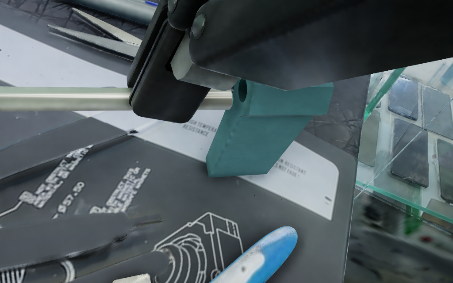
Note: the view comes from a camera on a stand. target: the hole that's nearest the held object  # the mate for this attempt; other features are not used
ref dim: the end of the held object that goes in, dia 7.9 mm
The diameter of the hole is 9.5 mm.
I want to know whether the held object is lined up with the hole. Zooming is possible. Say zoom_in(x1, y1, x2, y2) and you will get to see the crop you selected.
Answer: zoom_in(170, 50, 270, 150)
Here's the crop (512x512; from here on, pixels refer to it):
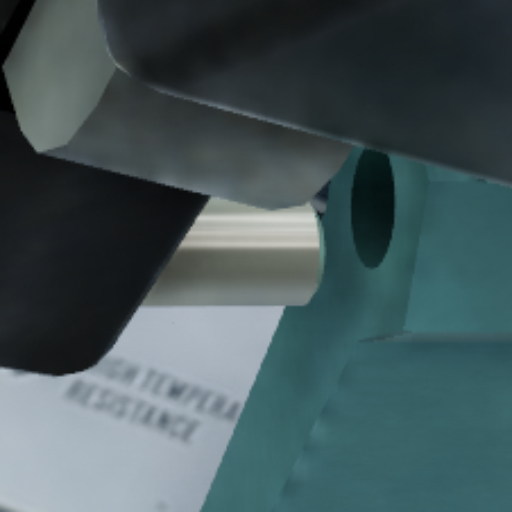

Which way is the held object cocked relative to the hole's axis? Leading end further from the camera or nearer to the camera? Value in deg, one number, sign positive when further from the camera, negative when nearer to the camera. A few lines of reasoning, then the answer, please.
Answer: Leading end at x=311, y=252
10 mm back along its center line: x=181, y=252
If it were straight, that would be at x=181, y=250
The difference has a component of 0.2 px further from the camera
At about 3.51 px/mm, that's 0.2 / 3.51 = 0.1 mm
Its rear end leans asin(0.1 / 10) = 1° that way, so its leading end points nearer to the camera
So: -1

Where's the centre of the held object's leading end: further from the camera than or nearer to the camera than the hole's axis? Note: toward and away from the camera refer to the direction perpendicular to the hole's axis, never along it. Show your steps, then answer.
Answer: Leading end at x=311, y=252, hole at x=372, y=205
Gap along the axis ≈ 5.1 mm
Pushed straight in, it lands at x=376, y=253
Its miss has a component of 5.0 px nearer to the camera
Scale that way ≈ 4.68 px/mm
Offset = 5.0 / 4.68 = 1.1 mm
So: Nearer
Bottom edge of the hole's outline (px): x=371, y=269
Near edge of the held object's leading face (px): x=329, y=253
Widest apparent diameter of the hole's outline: 128 px
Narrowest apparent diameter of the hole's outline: 44 px
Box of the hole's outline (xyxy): [350, 141, 395, 269]
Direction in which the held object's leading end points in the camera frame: [0.95, -0.03, 0.30]
